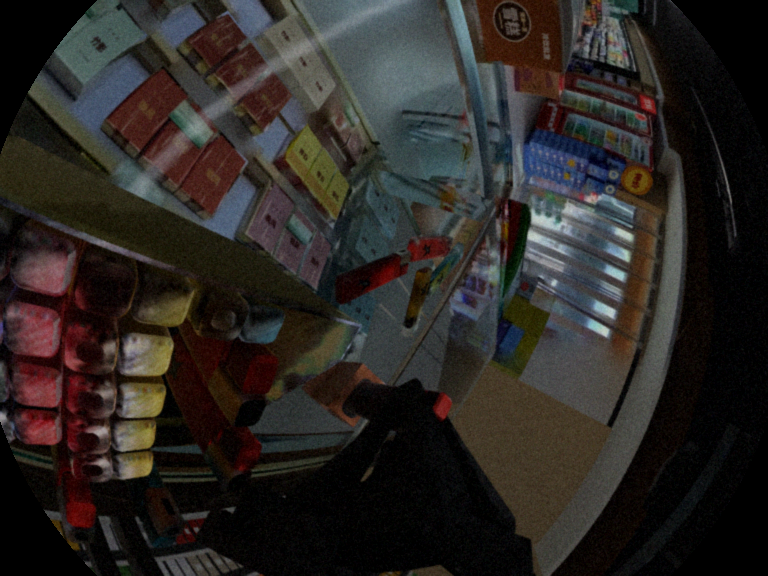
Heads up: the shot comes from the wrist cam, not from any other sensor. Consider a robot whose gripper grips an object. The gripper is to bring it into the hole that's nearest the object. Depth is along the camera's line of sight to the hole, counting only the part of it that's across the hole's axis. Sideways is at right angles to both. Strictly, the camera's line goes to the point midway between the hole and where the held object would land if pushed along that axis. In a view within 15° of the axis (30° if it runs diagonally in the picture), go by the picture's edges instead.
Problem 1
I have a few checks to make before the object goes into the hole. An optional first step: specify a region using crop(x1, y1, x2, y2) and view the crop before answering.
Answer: crop(310, 330, 410, 430)
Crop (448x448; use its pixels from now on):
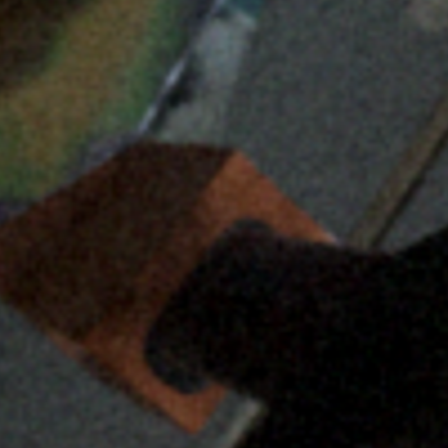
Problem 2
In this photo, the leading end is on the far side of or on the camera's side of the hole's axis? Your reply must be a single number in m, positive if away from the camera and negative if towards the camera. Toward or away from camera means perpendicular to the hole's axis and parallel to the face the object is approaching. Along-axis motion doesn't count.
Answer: -0.0074
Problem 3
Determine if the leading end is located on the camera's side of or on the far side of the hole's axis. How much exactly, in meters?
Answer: Camera's side, 0.0074 m
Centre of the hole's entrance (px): (220, 305)
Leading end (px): (210, 296)
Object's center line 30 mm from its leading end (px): (310, 326)
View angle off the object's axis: 26.1 degrees
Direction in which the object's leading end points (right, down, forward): [-0.50, 0.21, 0.84]
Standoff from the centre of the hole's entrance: 0.0105 m
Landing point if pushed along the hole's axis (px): (181, 287)
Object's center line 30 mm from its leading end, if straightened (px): (310, 328)
